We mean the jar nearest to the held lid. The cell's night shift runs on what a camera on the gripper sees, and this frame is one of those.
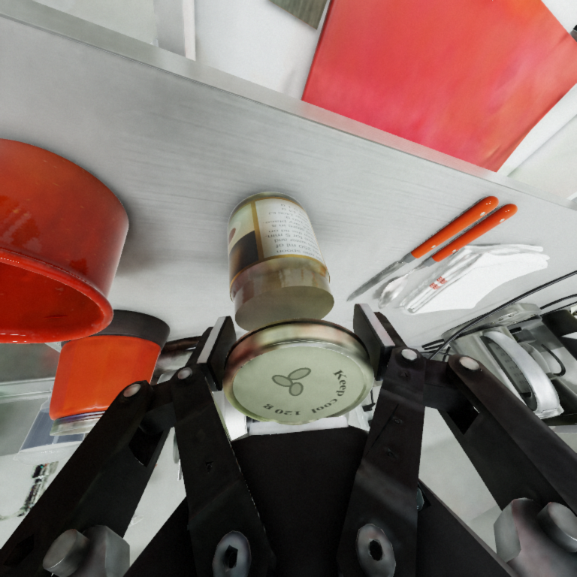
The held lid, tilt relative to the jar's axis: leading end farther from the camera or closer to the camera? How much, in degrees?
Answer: Farther, 24°
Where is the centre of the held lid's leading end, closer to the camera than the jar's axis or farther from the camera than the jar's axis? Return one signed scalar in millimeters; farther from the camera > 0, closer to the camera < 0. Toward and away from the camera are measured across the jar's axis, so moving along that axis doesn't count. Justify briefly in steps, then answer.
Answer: Leading end at [297, 370], jar at [285, 314]
Gap along the axis ≈ 39.3 mm
Pushed straight on, it lands at [284, 306]
Its miss has a component of 8.1 px closer to the camera
Scale that way ≈ 0.69 px/mm
Offset = 8.1 / 0.69 = 11.7 mm
Final answer: -11.7
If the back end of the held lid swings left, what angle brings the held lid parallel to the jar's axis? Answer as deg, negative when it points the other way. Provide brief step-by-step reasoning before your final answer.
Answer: Leading end at [297, 370]
10 mm back along its center line: [298, 388]
If it were straight, that would be at [301, 391]
The difference has a component of 2.1 px left
At about 2.01 px/mm, that's 2.1 / 2.01 = 1.0 mm
Its back end leans asin(1.0 / 10) = 6° that way, so its leading end points right
Final answer: -6
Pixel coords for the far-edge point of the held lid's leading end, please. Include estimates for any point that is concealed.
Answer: [301, 407]
